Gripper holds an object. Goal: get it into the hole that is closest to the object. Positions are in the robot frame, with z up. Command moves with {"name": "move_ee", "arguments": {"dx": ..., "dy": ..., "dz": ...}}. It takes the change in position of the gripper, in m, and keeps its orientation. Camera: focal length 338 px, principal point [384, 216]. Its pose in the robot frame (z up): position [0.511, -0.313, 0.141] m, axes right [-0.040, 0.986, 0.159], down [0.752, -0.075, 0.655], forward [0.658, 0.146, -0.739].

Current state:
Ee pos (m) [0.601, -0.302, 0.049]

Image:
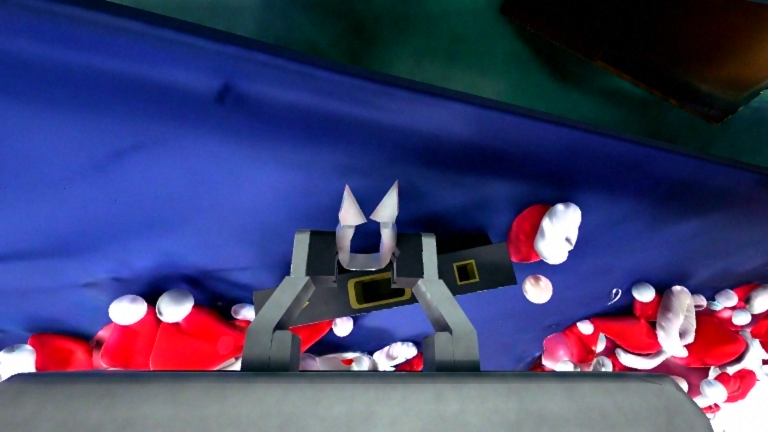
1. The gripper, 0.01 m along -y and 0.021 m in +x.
{"name": "move_ee", "arguments": {"dx": 0.021, "dy": -0.010, "dz": 0.000}}
